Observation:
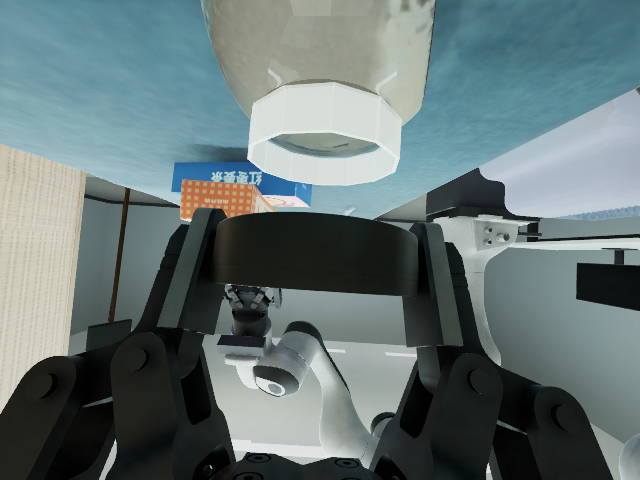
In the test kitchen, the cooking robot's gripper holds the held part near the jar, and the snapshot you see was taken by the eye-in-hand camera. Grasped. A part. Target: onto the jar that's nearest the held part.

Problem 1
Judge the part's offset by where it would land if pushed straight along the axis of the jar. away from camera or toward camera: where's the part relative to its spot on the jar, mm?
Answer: toward camera, 10.5 mm

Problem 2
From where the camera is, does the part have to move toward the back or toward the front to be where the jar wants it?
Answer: back

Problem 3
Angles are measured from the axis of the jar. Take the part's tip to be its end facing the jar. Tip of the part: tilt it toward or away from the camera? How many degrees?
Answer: Toward, 8.3°

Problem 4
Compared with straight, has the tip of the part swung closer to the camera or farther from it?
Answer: farther
